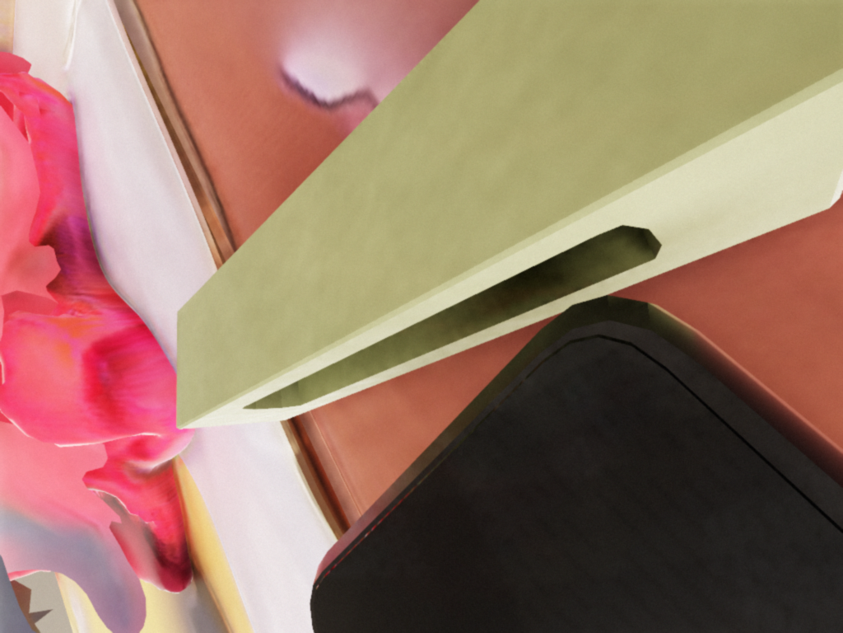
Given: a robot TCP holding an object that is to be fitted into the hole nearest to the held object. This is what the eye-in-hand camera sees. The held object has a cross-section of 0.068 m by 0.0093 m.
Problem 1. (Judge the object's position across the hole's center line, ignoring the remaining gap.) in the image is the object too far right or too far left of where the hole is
too far right
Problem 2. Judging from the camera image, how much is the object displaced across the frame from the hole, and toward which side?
2 mm toward the right
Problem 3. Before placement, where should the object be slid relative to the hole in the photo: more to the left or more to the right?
It should be slid more to the left.
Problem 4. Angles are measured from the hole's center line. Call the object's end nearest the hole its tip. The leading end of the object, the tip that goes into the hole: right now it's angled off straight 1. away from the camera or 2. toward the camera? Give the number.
1
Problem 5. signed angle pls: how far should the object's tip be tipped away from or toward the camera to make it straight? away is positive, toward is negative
-15°
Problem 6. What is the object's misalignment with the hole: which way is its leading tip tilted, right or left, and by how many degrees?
Left, 20 degrees
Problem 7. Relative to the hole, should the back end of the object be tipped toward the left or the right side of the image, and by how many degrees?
Toward the left side, 20 degrees
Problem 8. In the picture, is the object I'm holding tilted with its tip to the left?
Yes
